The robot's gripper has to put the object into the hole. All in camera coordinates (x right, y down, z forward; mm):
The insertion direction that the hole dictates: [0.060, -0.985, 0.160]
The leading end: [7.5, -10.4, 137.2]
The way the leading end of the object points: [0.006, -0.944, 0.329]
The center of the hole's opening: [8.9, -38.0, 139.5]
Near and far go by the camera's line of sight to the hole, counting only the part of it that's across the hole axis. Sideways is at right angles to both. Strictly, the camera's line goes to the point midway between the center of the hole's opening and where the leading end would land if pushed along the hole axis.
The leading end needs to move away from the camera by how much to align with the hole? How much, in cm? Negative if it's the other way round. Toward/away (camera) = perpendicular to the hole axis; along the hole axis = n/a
-0.22
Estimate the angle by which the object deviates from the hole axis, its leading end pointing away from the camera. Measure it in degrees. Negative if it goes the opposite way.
+10
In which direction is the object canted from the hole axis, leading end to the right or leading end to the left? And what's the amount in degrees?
Left, 3°
